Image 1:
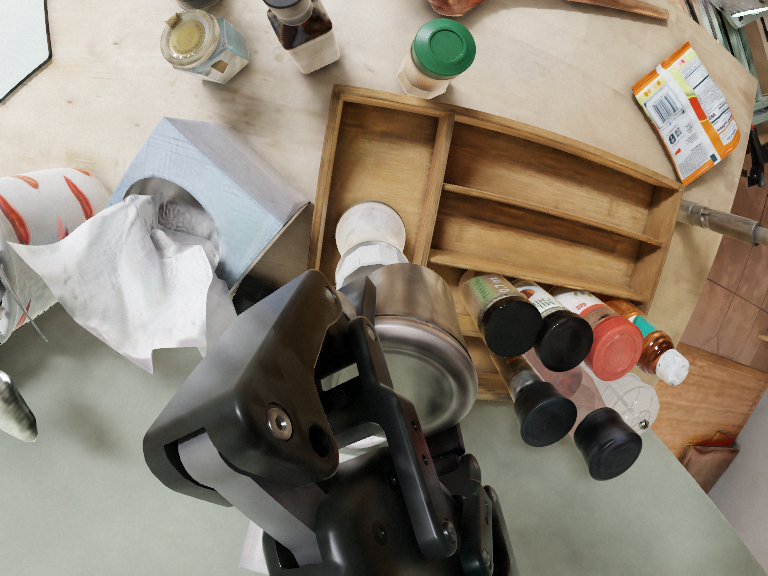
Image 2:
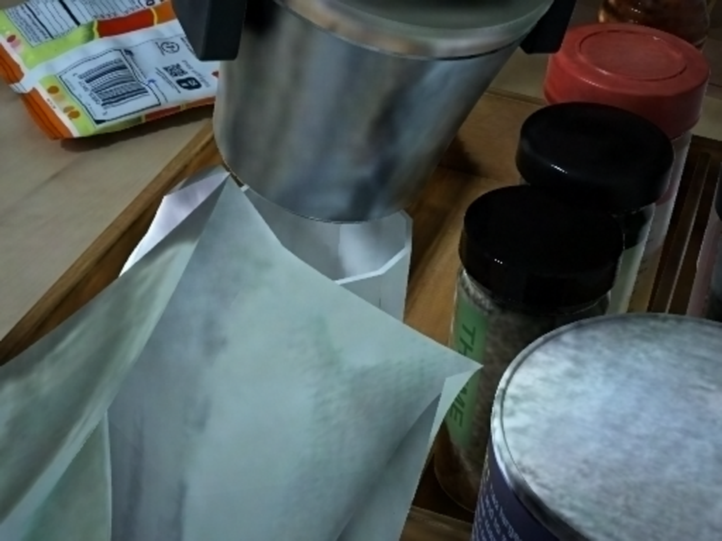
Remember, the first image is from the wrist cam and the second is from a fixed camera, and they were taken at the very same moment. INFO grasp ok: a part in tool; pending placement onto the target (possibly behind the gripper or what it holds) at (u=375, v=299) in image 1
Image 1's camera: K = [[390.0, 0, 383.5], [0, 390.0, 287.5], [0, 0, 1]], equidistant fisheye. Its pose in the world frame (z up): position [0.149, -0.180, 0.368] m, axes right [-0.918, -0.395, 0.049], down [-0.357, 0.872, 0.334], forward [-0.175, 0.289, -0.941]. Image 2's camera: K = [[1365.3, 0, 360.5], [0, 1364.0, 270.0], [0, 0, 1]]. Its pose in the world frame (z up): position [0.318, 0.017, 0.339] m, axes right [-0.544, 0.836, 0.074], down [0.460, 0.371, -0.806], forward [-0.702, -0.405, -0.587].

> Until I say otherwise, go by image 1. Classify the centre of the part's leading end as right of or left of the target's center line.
Right
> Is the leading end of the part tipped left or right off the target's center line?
Right
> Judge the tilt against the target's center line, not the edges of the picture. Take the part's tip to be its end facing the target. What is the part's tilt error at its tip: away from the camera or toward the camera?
The tip is off by 11° toward the camera.
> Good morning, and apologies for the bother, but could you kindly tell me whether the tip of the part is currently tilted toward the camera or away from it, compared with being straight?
Toward
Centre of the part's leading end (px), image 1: (405, 304)
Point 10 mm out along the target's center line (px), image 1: (375, 307)
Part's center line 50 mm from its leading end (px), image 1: (395, 375)
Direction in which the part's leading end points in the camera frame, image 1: [0.12, -0.53, 0.84]
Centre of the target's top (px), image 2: (314, 225)
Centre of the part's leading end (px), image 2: (322, 142)
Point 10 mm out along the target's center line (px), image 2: (317, 185)
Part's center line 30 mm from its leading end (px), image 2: (358, 36)
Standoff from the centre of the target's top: 11.6 mm
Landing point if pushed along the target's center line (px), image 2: (319, 187)
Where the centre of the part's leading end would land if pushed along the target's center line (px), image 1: (403, 296)
